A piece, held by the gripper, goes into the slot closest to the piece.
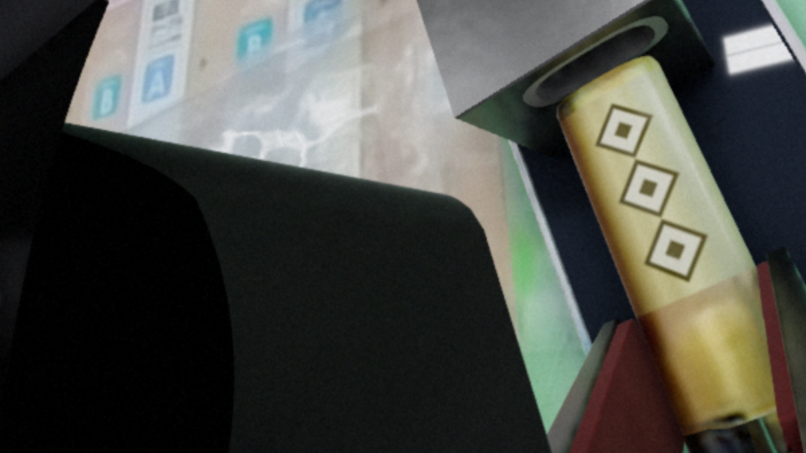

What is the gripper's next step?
Swing the piece's rear end 2° to the near side, pivoting on its leading end. Move the piece 5.7 mm to the near side. Then slide it straight in.

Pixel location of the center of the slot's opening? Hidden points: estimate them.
(594, 64)

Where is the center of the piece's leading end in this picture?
(603, 82)

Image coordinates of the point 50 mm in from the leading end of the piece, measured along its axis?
(704, 314)

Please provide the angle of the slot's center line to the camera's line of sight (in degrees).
61°

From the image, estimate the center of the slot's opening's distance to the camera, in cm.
11.5 cm

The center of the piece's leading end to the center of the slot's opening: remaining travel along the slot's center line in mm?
1.7 mm

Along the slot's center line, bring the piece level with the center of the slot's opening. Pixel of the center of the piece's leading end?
(600, 76)

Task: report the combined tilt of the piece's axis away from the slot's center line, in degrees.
2°
